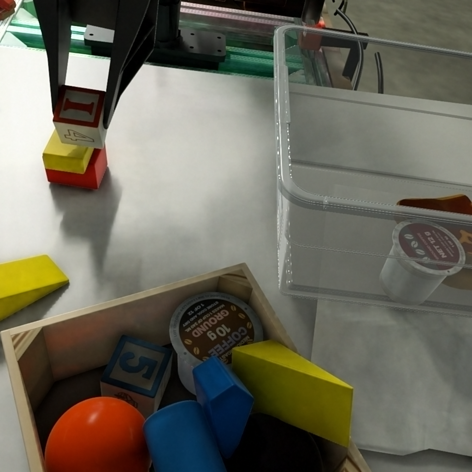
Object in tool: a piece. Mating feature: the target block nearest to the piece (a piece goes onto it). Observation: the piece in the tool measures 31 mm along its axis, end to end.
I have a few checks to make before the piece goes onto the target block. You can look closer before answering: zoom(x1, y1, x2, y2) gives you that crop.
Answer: zoom(10, 50, 160, 200)
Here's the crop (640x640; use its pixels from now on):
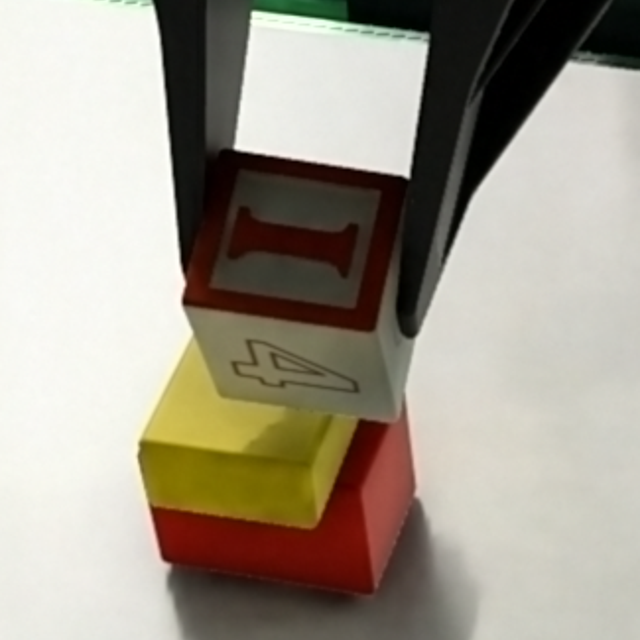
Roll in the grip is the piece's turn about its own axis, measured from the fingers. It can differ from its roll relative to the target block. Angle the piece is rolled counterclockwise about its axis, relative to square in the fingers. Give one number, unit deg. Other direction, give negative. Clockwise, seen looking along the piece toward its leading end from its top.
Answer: -1
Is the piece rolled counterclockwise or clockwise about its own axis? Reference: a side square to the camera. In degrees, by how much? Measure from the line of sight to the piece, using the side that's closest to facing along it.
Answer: clockwise, 24°
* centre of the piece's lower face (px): (325, 337)
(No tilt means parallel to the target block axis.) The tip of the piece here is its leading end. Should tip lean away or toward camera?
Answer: toward
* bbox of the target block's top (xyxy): [135, 239, 393, 464]
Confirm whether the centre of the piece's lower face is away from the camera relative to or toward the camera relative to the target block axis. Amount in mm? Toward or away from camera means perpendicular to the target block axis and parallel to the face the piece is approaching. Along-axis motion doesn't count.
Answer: toward, 12.8 mm
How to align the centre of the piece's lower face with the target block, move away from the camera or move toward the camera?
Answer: away
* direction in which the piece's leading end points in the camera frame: [-0.13, 0.33, 0.94]
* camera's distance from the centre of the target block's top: 40.6 cm
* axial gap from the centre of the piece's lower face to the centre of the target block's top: 10.9 mm
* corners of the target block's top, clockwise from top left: (236, 239), (393, 263), (311, 464), (135, 438)
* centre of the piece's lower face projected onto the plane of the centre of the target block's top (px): (330, 389)
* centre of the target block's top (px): (272, 345)
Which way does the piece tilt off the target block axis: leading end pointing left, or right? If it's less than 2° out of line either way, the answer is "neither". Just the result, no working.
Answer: right
